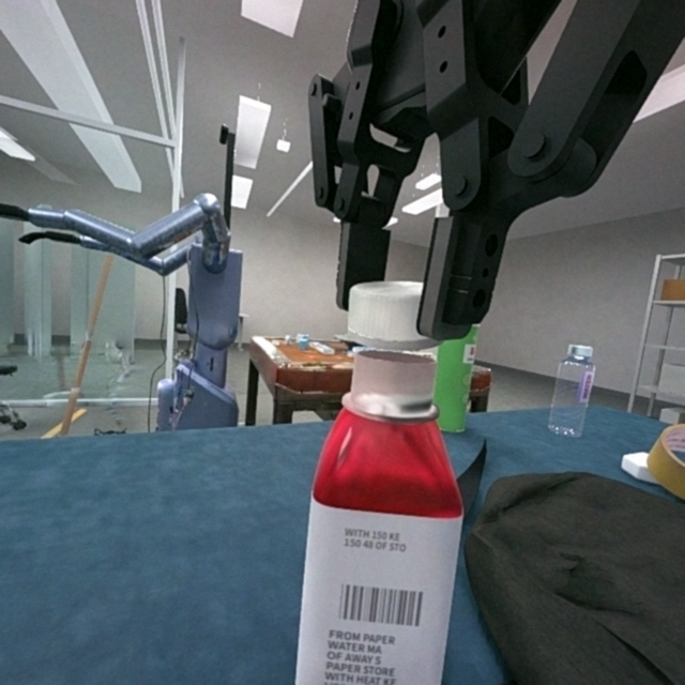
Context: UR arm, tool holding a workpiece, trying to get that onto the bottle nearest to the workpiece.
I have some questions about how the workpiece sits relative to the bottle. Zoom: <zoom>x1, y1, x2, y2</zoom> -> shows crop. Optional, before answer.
<zoom>300, 230, 480, 410</zoom>
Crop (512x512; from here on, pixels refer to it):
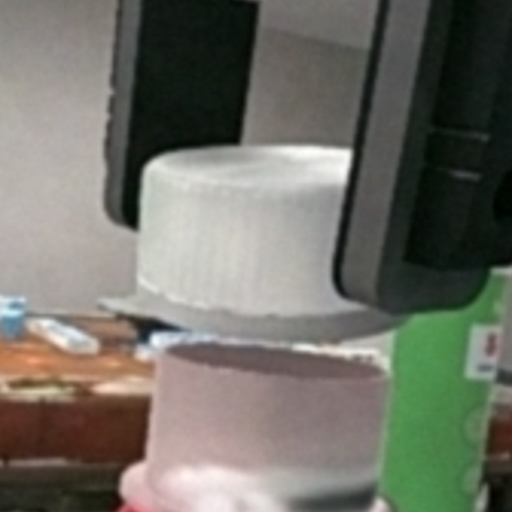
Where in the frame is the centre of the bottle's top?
[273, 358]
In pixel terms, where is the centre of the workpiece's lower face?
[273, 296]
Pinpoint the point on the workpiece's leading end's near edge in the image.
[269, 344]
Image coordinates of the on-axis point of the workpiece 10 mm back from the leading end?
[277, 230]
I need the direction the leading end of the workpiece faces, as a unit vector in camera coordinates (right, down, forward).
[0.00, 0.95, 0.32]
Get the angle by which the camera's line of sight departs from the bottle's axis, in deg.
83 degrees
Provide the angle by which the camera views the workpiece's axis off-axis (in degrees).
73 degrees
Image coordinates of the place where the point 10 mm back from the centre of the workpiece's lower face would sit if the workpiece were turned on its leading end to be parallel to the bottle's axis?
[281, 229]
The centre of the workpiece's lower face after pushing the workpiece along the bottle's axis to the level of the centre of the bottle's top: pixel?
[267, 355]
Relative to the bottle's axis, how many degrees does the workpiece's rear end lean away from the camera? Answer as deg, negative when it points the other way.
-14
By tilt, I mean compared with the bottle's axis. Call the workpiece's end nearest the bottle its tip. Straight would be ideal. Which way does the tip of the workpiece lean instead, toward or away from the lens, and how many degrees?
Away from the lens, 14°
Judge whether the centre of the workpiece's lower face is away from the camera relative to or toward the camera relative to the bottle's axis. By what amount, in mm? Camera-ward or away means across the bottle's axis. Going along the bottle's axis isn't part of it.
Can't tell exactly from this view: probably between 3.0 mm toward and 13.0 mm away. A closer look or another angle would help.
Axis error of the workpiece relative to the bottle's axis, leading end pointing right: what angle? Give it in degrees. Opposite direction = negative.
3
